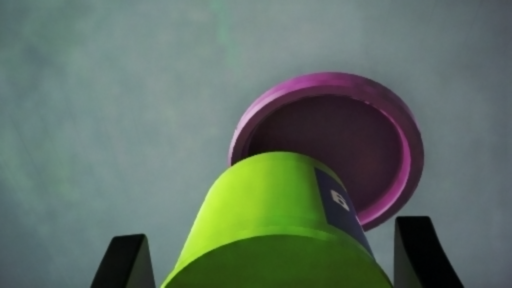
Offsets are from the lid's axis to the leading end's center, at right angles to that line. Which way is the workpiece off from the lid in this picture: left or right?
left

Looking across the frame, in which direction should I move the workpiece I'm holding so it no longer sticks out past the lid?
To the right.

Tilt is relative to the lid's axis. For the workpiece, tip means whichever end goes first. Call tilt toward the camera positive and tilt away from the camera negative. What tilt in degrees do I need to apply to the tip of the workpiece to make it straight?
+8°

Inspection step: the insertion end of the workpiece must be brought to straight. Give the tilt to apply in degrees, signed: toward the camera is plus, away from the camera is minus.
8°

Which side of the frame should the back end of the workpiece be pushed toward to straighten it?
Left

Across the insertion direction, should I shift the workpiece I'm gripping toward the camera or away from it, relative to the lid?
I should shift it toward the camera.

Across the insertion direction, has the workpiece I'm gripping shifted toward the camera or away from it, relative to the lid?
It has shifted away from the camera.

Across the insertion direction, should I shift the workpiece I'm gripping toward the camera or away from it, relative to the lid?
I should shift it toward the camera.
